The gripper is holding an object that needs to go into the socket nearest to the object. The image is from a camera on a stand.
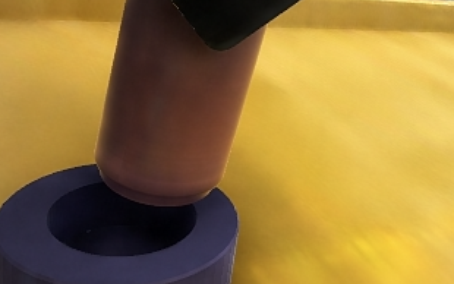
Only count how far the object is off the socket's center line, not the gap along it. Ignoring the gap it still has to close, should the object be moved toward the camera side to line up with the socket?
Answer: Yes

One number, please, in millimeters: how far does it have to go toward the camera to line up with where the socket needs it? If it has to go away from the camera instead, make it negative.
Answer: +9.6 mm

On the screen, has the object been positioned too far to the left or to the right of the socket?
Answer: It has been positioned too far to the right.

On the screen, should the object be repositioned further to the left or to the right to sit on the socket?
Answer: It should be repositioned further to the left.

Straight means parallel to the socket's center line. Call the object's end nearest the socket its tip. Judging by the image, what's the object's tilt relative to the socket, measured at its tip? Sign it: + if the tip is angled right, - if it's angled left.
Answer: -6°

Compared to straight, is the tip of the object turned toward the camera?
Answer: No

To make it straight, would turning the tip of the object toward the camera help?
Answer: Yes

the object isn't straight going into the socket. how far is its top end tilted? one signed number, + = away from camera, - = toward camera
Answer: -3°
